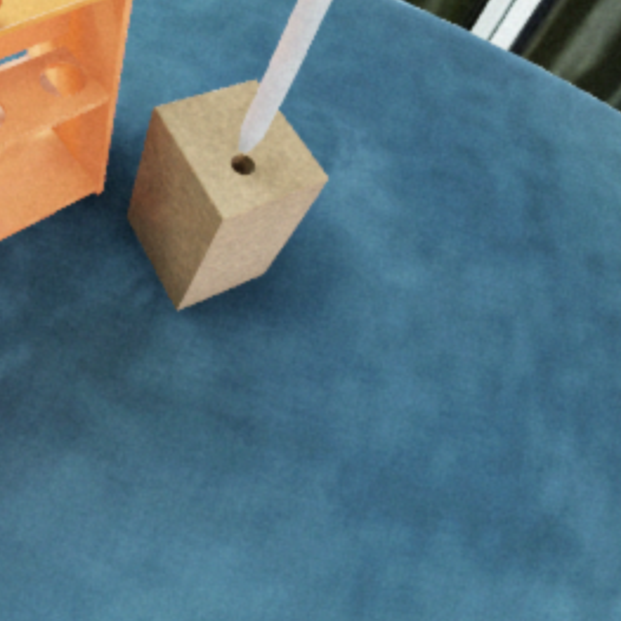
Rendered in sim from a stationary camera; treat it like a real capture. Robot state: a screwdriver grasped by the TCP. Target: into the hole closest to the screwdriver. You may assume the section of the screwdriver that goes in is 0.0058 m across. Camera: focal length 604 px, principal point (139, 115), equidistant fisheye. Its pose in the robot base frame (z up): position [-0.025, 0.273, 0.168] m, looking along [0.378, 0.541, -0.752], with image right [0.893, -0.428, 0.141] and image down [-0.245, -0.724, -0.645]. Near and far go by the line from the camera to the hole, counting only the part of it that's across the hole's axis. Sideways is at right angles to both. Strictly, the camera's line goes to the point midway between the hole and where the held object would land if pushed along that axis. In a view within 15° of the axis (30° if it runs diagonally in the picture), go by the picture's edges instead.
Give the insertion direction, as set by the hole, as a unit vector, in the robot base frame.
[0.00, 0.00, -1.00]
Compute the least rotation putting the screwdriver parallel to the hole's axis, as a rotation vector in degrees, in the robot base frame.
[0, -2, 0]
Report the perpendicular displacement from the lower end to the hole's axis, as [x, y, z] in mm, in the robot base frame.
[1.3, -0.8, 0.0]
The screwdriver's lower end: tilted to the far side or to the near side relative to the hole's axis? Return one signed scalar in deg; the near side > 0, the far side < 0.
+1
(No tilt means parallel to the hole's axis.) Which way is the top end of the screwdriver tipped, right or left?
It's tipped right.
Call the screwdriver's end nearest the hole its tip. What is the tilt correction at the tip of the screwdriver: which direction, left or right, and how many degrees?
Right, 2°
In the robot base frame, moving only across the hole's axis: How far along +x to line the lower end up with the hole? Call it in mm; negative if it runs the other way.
+1.3
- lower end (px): (243, 148)
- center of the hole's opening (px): (243, 164)
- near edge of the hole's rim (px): (238, 174)
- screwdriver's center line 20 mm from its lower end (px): (272, 90)
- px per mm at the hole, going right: 4.1
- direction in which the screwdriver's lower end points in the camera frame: [-0.17, 0.65, 0.74]
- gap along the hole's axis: 6.1 mm
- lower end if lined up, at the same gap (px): (250, 149)
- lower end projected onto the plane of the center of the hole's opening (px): (237, 163)
